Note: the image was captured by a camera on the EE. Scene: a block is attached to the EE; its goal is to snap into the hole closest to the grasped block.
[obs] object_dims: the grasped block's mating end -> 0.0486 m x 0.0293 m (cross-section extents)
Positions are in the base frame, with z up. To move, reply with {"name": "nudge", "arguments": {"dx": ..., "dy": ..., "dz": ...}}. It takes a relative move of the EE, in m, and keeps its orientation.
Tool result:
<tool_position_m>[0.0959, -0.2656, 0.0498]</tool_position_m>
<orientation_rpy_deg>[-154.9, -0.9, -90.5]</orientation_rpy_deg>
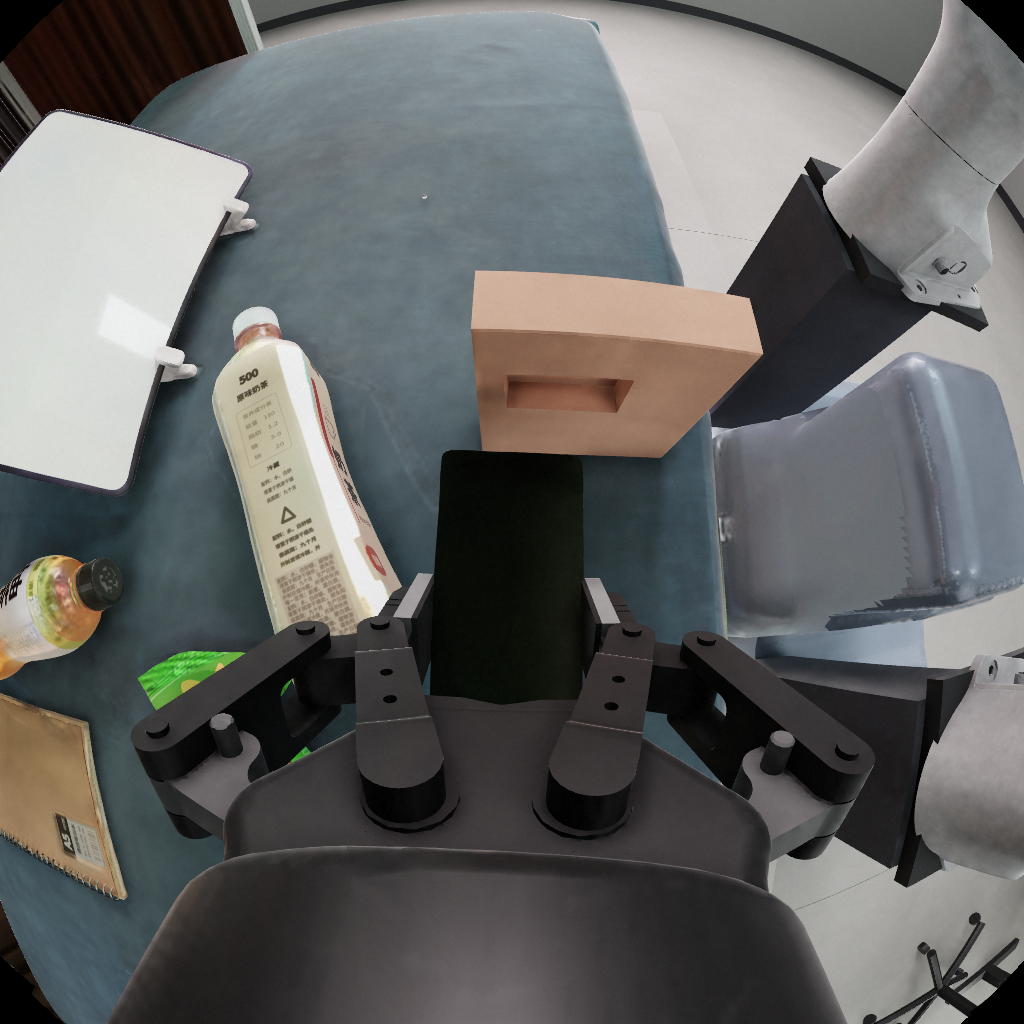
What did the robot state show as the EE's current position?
[0.0959, -0.2656, 0.0498]
